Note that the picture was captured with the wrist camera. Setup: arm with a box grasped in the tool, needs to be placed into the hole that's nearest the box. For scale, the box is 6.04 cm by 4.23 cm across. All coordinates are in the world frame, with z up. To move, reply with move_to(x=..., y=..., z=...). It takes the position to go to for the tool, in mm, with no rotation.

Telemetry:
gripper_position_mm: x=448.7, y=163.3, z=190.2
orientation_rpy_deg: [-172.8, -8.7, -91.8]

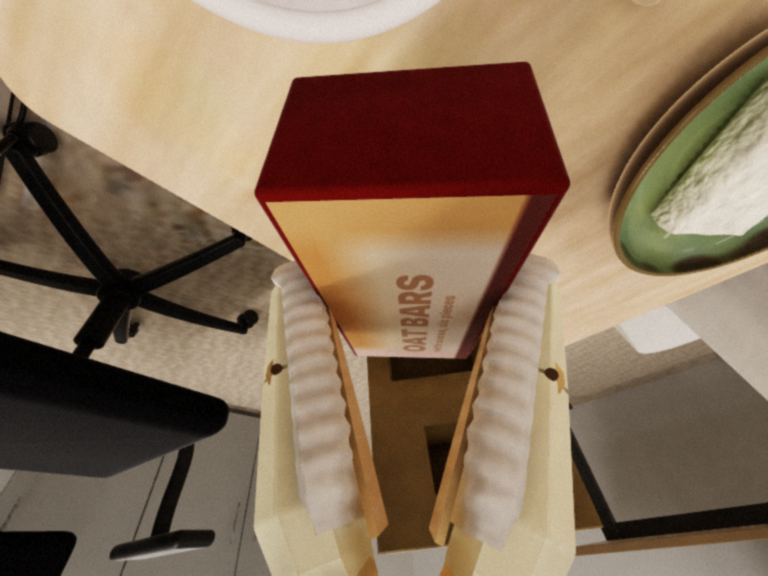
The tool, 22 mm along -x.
move_to(x=426.7, y=163.3, z=190.2)
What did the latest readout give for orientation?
[-172.8, -8.7, -91.8]
